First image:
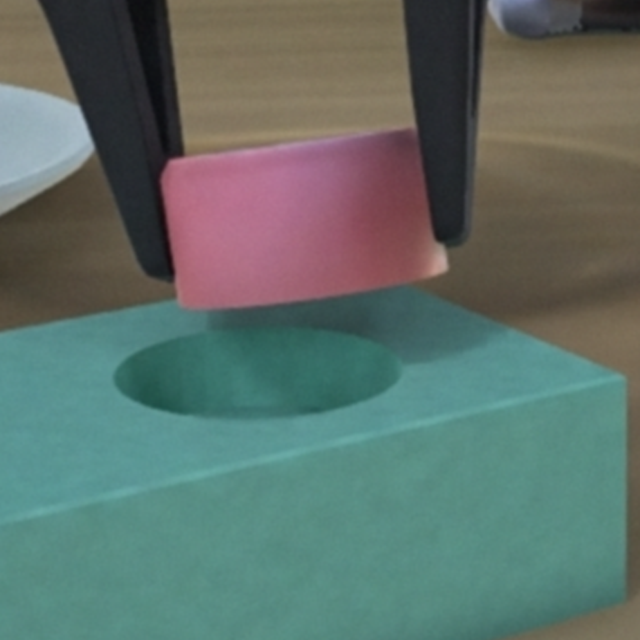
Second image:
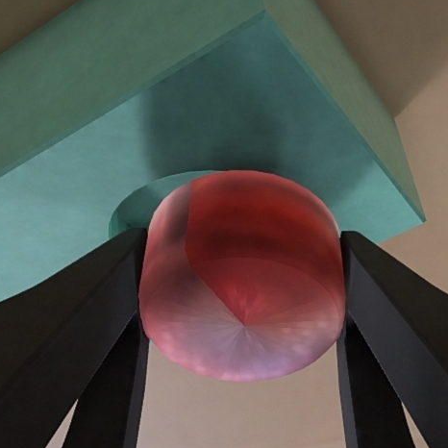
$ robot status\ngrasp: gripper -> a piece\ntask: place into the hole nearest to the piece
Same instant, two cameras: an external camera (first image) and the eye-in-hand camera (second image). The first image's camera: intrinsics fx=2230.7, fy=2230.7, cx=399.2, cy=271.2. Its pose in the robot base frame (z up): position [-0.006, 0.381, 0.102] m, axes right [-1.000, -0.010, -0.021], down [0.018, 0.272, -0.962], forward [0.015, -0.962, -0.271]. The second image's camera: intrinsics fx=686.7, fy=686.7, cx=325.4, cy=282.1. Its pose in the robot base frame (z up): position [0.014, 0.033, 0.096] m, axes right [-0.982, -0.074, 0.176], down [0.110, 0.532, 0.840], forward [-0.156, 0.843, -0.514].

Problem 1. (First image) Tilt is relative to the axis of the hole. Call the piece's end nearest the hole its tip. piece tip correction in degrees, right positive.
-5.9
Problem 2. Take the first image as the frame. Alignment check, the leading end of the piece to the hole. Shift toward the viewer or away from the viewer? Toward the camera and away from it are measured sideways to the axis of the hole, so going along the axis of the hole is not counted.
Toward
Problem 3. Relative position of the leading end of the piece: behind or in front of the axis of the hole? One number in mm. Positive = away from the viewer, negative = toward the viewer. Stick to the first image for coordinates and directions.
6
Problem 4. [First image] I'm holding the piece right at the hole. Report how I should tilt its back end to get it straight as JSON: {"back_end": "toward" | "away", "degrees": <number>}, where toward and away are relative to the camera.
{"back_end": "toward", "degrees": 11.3}
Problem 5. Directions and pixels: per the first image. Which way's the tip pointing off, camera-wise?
Toward the camera.
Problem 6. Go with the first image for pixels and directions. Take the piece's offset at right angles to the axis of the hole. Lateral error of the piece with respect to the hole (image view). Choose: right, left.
Right
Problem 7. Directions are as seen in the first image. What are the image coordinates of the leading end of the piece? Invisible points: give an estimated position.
(313, 286)
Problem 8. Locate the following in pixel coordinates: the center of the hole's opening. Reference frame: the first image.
(258, 370)
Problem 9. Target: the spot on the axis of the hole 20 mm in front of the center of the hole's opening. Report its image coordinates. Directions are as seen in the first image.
(251, 203)
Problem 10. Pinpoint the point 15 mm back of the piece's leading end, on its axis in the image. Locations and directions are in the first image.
(296, 160)
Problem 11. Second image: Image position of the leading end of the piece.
(246, 247)
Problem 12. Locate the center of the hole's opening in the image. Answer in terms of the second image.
(206, 233)
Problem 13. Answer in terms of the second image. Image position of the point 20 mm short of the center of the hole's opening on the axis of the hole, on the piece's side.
(216, 330)
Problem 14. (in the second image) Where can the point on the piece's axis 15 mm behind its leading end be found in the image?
(245, 315)
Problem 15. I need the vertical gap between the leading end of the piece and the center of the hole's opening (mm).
8 mm
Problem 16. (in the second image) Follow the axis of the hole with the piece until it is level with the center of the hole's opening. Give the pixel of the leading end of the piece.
(240, 209)
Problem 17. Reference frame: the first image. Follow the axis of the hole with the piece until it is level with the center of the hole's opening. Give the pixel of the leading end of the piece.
(316, 352)
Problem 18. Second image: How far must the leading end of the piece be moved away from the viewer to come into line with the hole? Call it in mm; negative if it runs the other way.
6
